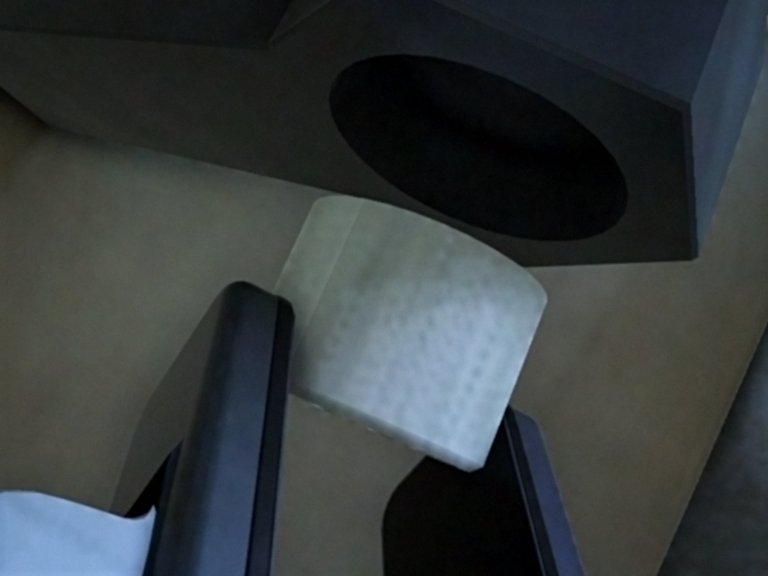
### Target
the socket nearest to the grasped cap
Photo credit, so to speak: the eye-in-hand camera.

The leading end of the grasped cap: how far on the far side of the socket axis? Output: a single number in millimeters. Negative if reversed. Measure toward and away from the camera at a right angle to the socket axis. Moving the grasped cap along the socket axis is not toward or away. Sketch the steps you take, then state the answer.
Leading end at (427, 257), socket at (471, 161)
Gap along the axis ≈ 7.5 mm
Pushed straight in, it lands at (454, 196)
Its miss has a component of 39.0 px away from the camera
Scale that way ≈ 4.28 px/mm
Offset = 39.0 / 4.28 = 9.1 mm
So: 9.1

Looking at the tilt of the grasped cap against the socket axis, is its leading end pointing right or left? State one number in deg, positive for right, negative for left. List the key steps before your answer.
Leading end at (427, 257)
10 mm back along its center line: (389, 345)
If it were straight, that would be at (388, 343)
The difference has a component of 1.7 px right
At about 9.89 px/mm, that's 1.7 / 9.89 = 0.2 mm
Its rear end leans asin(0.2 / 10) = 1° that way, so its leading end points left
So: -1

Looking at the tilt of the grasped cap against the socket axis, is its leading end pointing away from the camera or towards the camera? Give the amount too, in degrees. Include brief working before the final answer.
Leading end at (427, 257)
10 mm back along its center line: (389, 345)
If it were straight, that would be at (388, 343)
The difference has a component of 1.5 px away from the camera
At about 1.97 px/mm, that's 1.5 / 1.97 = 0.8 mm
Its rear end leans asin(0.8 / 10) = 5° that way, so its leading end points towards the camera
So: towards, 5°

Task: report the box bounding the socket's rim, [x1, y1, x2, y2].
[329, 53, 627, 241]

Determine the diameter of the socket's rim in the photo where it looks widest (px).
319 px

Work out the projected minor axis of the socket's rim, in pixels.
149 px

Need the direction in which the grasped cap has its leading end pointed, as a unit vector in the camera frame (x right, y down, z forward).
[0.39, -0.90, 0.19]

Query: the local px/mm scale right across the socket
10.5

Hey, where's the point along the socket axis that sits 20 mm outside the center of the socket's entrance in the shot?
(386, 350)

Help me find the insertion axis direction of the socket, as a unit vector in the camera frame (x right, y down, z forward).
[0.40, -0.88, 0.26]
